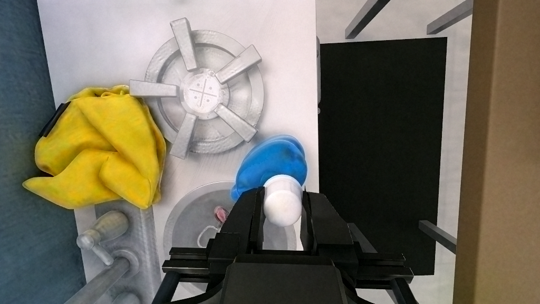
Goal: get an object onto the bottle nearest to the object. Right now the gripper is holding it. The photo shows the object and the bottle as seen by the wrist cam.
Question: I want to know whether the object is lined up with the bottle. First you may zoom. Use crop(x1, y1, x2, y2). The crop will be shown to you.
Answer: crop(220, 150, 320, 250)
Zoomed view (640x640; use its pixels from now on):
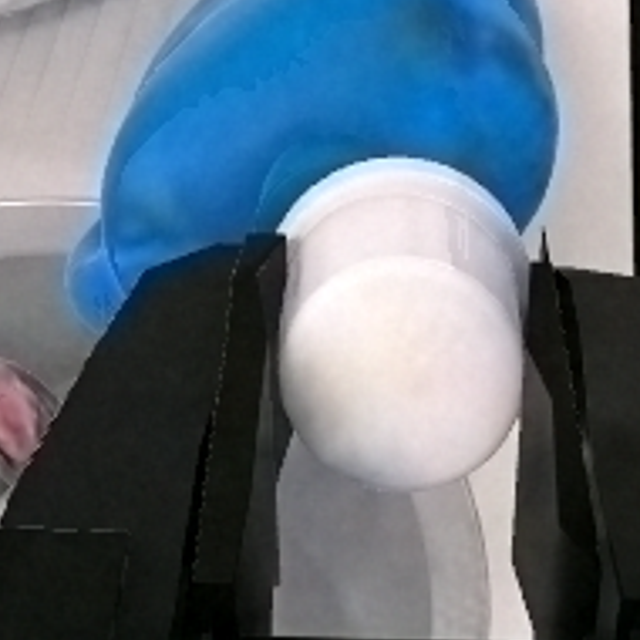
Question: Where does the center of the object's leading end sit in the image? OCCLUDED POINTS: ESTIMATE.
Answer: (397, 284)
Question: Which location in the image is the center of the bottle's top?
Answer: (333, 238)
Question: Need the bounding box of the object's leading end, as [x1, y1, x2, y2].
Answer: [266, 156, 528, 409]
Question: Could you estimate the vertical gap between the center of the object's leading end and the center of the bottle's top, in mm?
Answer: 1
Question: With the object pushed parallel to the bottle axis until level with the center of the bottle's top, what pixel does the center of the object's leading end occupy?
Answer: (396, 281)
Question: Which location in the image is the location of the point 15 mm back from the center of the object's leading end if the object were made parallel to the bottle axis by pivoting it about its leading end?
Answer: (404, 340)
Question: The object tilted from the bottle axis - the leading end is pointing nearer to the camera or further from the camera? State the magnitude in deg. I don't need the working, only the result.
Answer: 0°
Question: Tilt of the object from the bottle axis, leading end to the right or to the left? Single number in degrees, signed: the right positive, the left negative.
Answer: 1
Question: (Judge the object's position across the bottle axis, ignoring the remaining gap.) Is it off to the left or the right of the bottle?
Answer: right
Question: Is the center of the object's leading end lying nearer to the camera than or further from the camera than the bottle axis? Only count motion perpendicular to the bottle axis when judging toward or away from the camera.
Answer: further
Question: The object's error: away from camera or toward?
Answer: Away from the camera.
